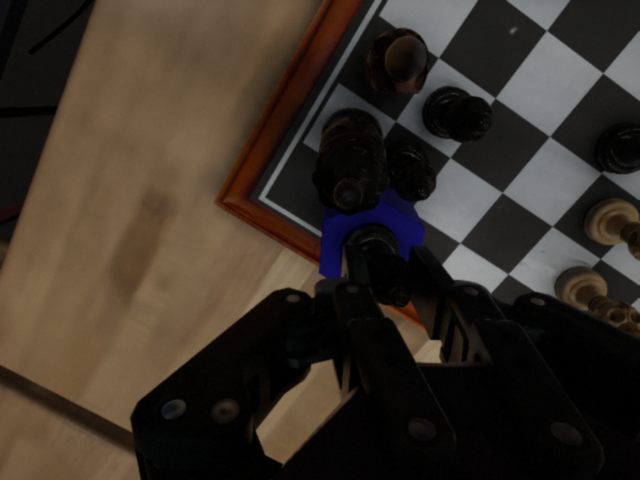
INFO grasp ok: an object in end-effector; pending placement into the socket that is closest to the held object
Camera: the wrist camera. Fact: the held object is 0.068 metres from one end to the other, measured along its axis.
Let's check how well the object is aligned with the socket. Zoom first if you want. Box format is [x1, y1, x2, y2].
[260, 130, 510, 380]
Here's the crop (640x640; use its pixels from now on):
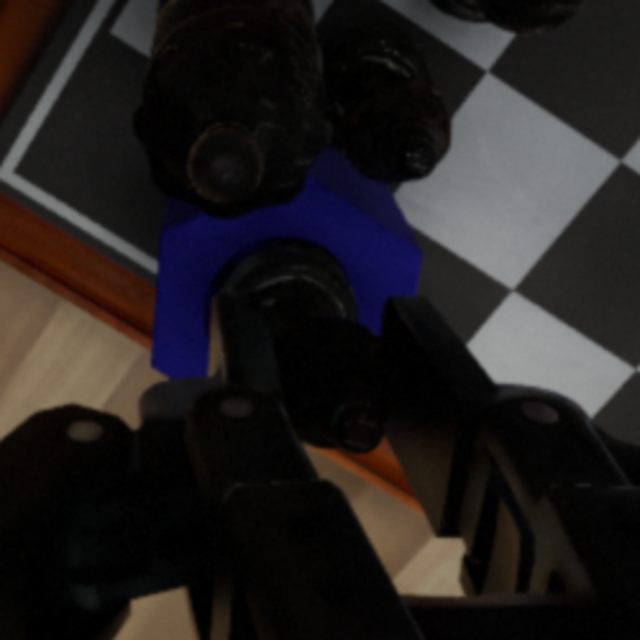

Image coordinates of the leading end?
(286, 317)

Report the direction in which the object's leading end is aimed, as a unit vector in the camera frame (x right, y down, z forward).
[-0.02, -0.19, 0.98]

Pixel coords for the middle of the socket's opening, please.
(282, 313)

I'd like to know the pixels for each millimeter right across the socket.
4.9

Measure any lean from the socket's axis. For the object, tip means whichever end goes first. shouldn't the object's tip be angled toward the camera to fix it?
yes

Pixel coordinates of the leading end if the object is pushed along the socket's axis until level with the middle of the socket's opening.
(285, 308)

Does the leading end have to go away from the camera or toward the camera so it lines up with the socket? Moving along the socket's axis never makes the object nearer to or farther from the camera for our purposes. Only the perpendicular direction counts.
Away

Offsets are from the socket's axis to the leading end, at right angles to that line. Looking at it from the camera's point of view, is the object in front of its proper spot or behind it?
front

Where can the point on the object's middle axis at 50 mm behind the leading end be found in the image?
(334, 391)

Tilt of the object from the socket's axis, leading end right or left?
Left

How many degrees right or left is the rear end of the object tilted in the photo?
7° right.

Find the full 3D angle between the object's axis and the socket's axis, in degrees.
11°
